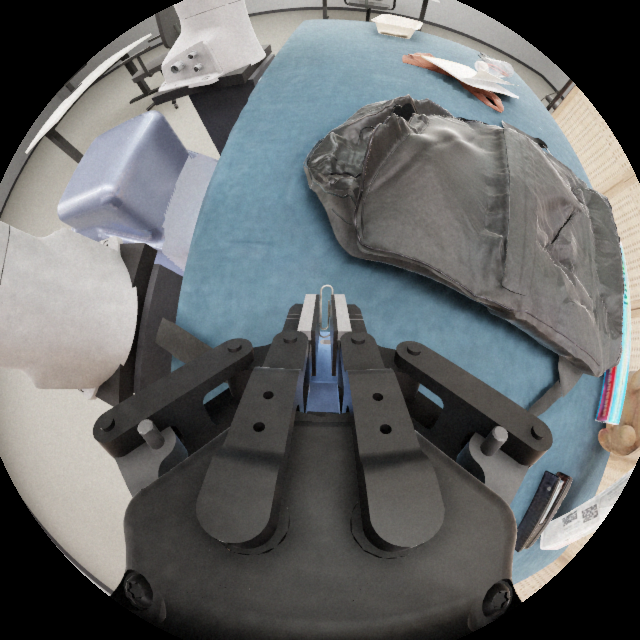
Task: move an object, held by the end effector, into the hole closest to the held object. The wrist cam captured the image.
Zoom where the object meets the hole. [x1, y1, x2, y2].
[270, 280, 370, 380]
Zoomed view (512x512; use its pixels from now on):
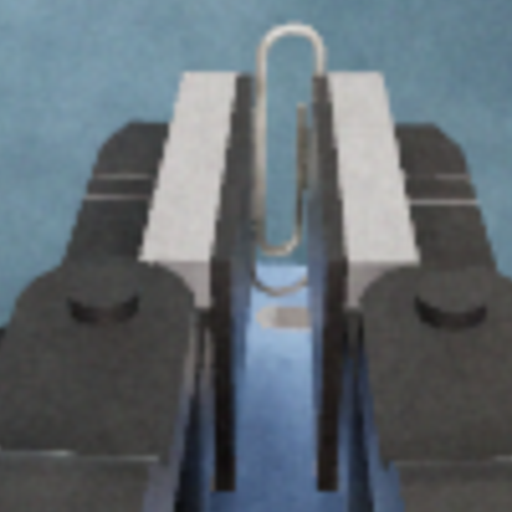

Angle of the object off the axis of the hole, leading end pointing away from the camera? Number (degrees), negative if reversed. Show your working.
Leading end at x=282, y=295
30 mm back along its center line: x=287, y=24
If it were straight, that would be at x=288, y=25
The difference has a component of 1.3 px away from the camera
At about 3.13 px/mm, that's 1.3 / 3.13 = 0.4 mm
Its tail end leans asin(0.4 / 30) = 1° that way, so its leading end points towards the camera
Answer: -1

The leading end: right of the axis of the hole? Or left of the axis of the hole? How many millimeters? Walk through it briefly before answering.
Leading end at x=282, y=295, hole at x=316, y=318
Gap along the axis ≈ 9.9 mm
Pushed straight in, it lands at x=280, y=373
Its miss has a component of 34.4 px left
Scale that way ≈ 8.71 px/mm
Offset = 34.4 / 8.71 = 3.9 mm
Answer: left, 3.9 mm

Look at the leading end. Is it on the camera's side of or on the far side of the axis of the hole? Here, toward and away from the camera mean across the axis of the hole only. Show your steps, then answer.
Leading end at x=282, y=295, hole at x=316, y=318
Gap along the axis ≈ 9.9 mm
Pushed straight in, it lands at x=280, y=373
Its miss has a component of 55.8 px towards the camera
Scale that way ≈ 4.68 px/mm
Offset = 55.8 / 4.68 = 11.9 mm
Answer: camera's side

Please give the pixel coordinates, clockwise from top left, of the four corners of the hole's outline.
x=268, y=306, x=365, y=310, x=366, y=330, x=266, y=327

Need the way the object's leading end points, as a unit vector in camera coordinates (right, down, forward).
[-0.01, 0.90, 0.43]

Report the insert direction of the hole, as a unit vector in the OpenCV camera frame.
[-0.01, 0.90, 0.44]
